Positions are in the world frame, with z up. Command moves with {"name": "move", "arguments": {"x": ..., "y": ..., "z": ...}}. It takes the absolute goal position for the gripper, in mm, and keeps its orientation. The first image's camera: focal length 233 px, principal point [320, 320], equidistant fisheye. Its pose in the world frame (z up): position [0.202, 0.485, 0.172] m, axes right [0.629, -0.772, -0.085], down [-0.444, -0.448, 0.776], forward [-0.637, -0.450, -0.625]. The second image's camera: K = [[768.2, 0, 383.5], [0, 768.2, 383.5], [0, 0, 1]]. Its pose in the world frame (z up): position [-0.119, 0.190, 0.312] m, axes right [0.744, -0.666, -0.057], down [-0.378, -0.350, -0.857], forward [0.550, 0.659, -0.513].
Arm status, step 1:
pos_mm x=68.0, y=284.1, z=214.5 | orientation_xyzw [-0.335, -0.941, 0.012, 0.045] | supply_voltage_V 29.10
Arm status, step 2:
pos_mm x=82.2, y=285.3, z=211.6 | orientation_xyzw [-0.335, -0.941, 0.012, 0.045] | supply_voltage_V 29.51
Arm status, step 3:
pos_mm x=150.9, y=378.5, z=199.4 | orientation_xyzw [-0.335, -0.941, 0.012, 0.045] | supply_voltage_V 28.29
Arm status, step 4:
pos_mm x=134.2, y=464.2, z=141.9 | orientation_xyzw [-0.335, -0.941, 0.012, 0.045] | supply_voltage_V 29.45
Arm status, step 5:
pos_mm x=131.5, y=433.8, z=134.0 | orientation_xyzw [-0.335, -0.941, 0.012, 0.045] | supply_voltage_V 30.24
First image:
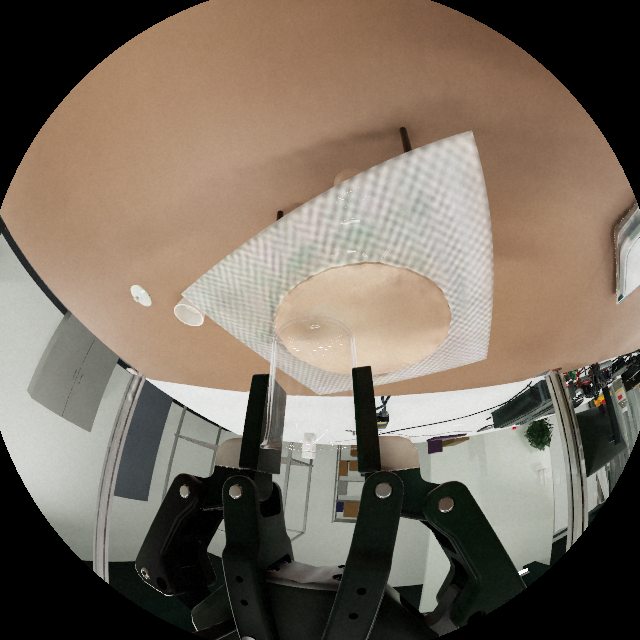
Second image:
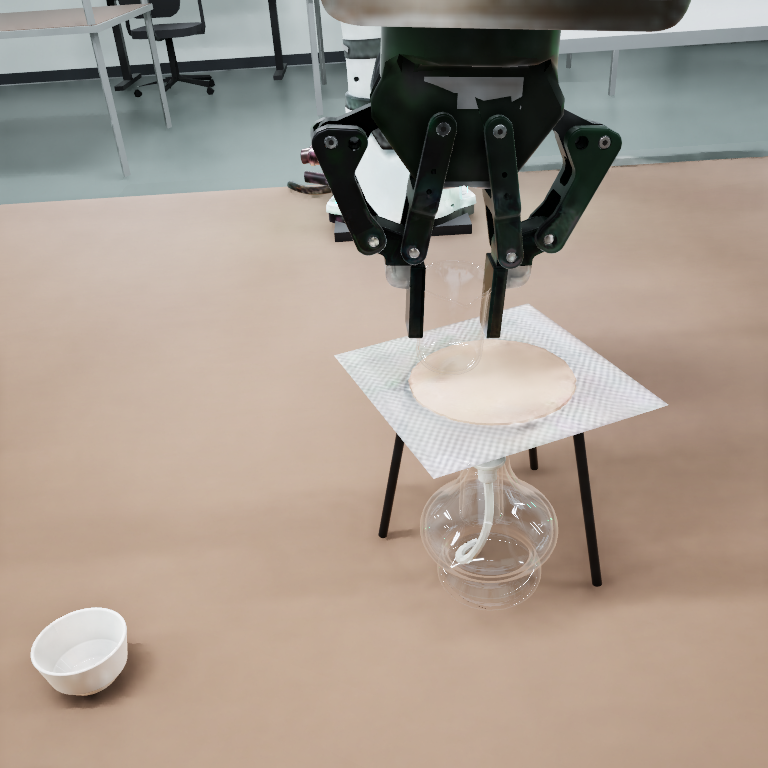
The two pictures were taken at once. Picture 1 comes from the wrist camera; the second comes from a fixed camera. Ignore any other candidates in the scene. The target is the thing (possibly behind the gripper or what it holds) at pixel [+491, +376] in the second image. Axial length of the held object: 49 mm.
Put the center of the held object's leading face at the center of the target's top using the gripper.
{"name": "move", "arguments": {"x": 139.5, "y": 410.7, "z": 129.8}}
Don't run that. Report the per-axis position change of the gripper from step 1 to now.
x=63.5, y=149.7, z=-80.5
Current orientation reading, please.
[-0.335, -0.941, 0.012, 0.045]
